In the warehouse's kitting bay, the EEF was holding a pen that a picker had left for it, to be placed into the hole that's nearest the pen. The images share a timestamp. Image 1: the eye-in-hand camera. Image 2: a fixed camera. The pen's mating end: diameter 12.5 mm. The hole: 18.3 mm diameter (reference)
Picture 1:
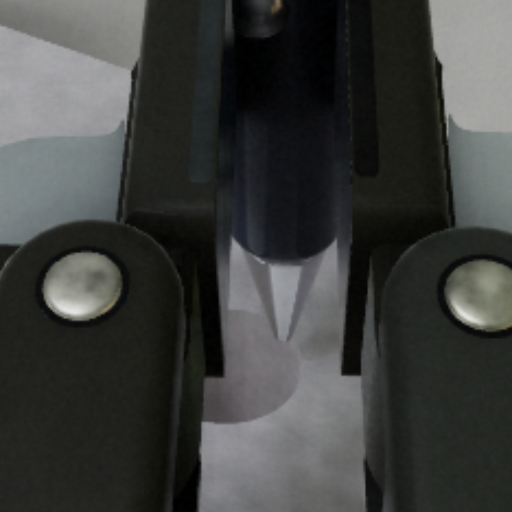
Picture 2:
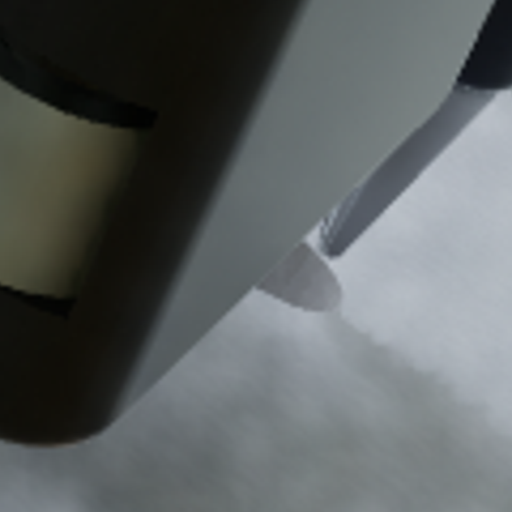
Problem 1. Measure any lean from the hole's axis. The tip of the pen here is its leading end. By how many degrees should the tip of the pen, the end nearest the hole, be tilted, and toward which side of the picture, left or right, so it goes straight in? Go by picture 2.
4.8° to the left

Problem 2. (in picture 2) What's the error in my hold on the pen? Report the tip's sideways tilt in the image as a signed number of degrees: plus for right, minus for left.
4.8°

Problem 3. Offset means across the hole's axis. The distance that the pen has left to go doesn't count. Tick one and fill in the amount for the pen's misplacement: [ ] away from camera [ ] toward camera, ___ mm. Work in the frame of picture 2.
Toward camera, 4.0 mm

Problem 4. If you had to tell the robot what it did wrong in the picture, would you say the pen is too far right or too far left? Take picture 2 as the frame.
I'd say it's too far right.

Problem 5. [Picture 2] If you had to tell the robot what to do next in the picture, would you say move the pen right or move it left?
I'd say move it left.

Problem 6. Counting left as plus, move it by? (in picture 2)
5.5 mm

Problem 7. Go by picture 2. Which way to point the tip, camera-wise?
Toward the camera.

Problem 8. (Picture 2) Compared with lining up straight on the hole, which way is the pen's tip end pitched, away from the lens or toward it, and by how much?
Away from the lens, 5.6°
